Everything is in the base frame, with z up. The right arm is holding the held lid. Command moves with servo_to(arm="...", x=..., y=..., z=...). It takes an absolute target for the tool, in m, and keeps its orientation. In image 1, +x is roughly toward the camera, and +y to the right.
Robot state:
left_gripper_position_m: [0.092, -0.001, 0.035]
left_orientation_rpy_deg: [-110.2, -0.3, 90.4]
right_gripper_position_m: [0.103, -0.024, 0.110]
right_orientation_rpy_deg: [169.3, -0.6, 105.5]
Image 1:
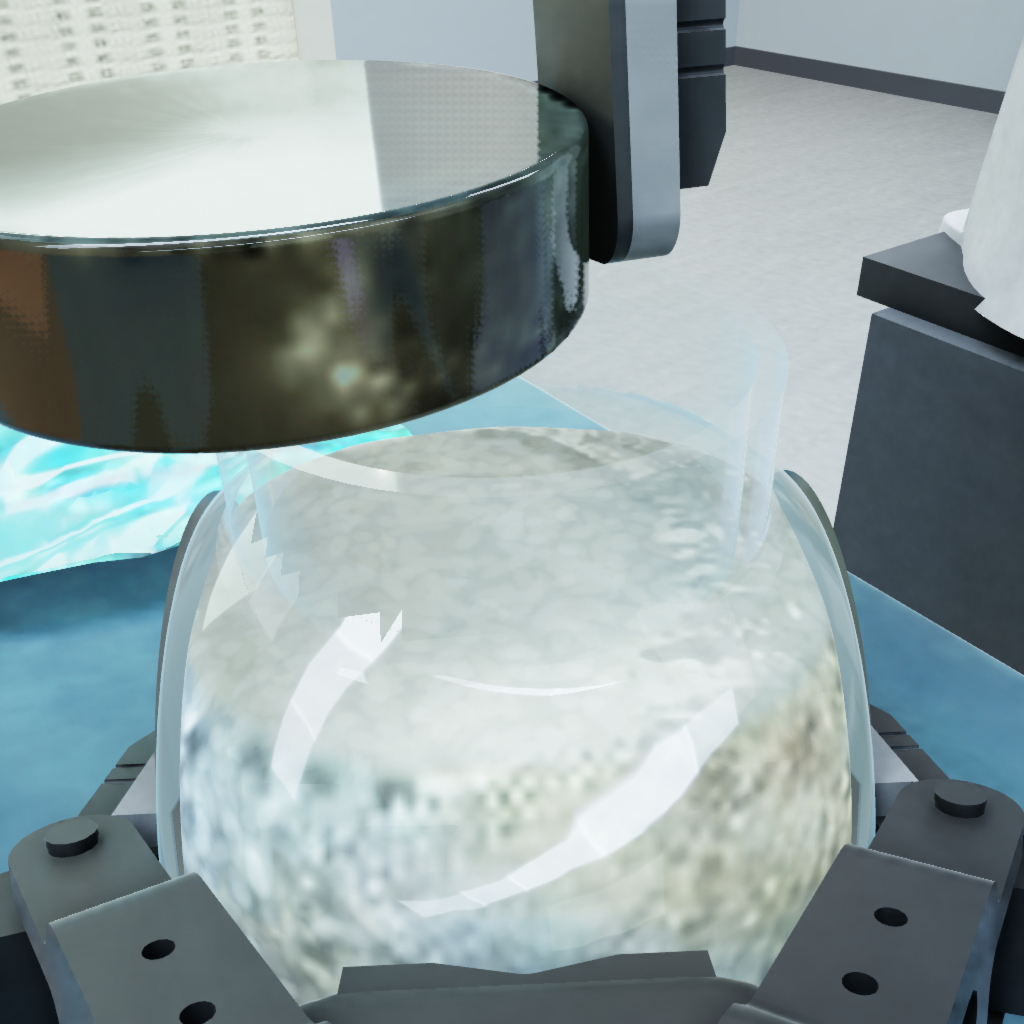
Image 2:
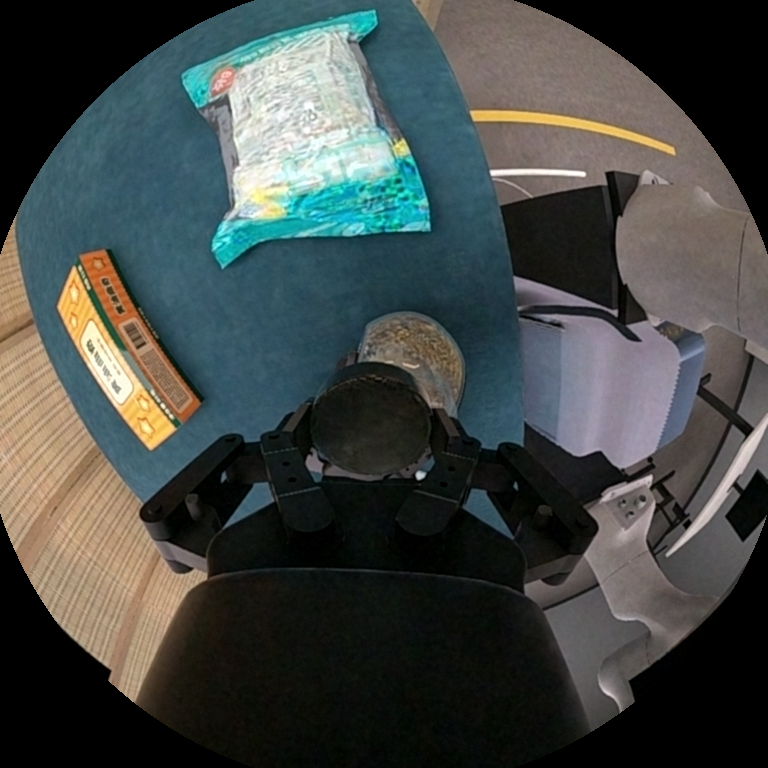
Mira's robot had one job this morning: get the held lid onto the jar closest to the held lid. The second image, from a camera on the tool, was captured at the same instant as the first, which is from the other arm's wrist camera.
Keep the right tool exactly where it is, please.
servo_to(arm="right", x=0.103, y=-0.024, z=0.110)
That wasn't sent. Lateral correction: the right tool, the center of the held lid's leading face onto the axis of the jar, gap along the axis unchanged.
servo_to(arm="right", x=0.106, y=-0.001, z=0.110)
